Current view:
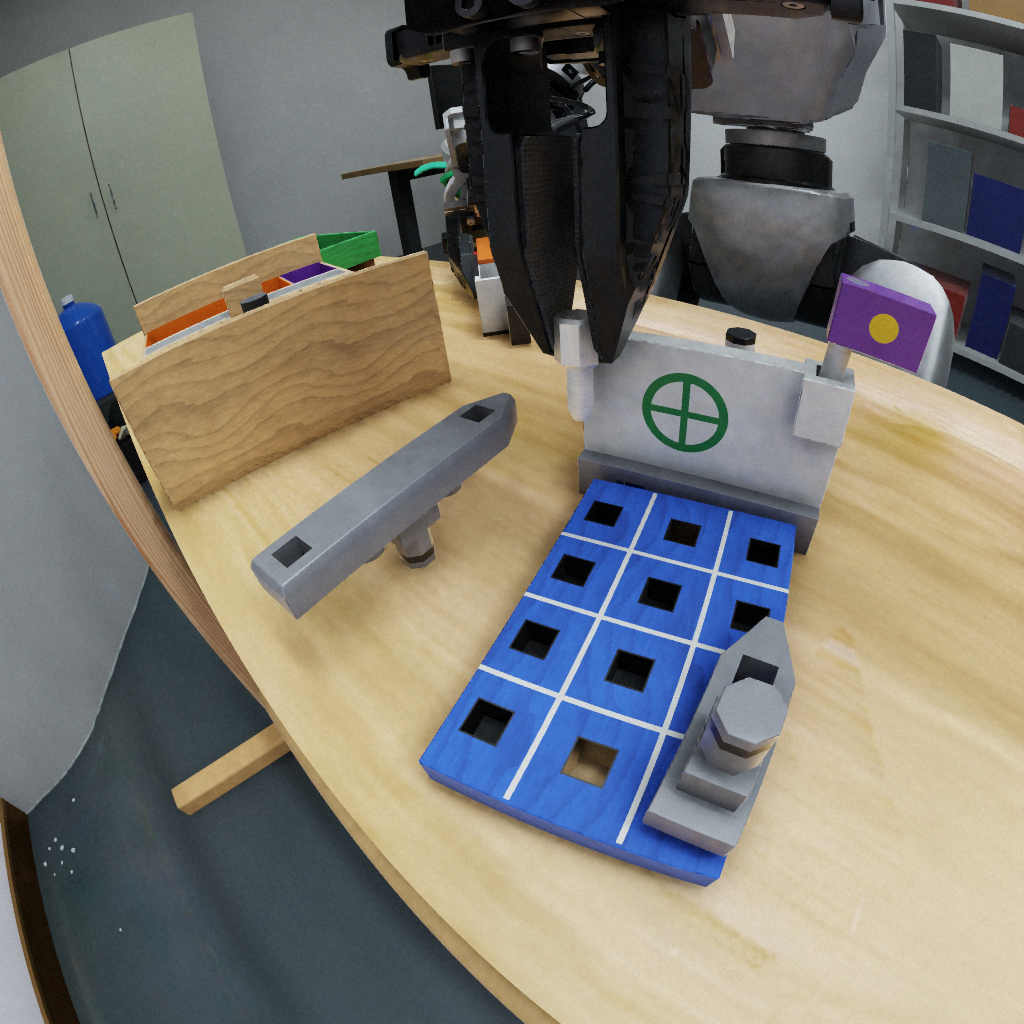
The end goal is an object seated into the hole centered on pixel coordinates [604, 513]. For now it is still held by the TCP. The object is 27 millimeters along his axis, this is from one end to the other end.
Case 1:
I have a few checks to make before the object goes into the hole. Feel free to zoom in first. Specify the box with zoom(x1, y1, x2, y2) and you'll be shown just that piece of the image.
zoom(450, 260, 750, 560)
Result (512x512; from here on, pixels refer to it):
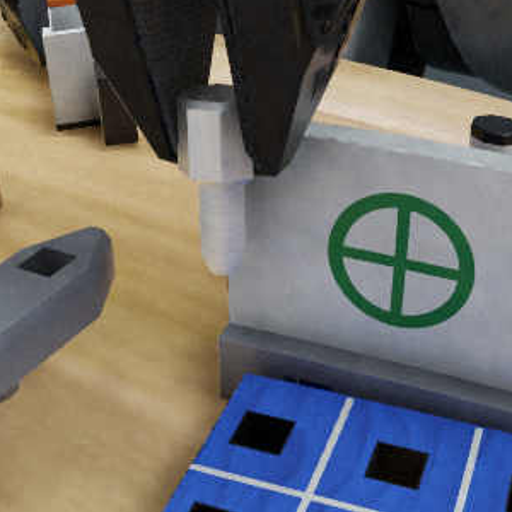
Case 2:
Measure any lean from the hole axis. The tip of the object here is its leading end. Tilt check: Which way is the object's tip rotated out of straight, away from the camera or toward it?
The tip is rotated 4° toward the camera.
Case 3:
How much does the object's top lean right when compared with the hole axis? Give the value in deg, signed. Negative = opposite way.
1
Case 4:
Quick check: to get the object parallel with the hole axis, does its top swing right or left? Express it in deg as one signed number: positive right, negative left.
-1
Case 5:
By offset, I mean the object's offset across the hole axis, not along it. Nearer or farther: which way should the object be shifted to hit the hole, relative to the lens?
Nearer
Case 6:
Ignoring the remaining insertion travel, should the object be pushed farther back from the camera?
No.
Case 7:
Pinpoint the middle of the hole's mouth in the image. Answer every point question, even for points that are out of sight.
(262,432)
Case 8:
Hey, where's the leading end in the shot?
(223,269)
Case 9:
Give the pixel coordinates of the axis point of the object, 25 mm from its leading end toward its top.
(218,106)
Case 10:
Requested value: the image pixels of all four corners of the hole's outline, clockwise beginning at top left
(248,412), (294,422), (278,454), (230,442)
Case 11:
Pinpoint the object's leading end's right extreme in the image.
(241,269)
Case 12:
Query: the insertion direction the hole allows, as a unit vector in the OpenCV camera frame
[0.11, 0.75, 0.65]
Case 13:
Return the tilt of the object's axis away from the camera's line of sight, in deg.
63°
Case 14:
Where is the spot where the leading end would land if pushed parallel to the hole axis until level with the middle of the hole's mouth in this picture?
(228,405)
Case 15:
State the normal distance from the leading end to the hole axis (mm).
9 mm
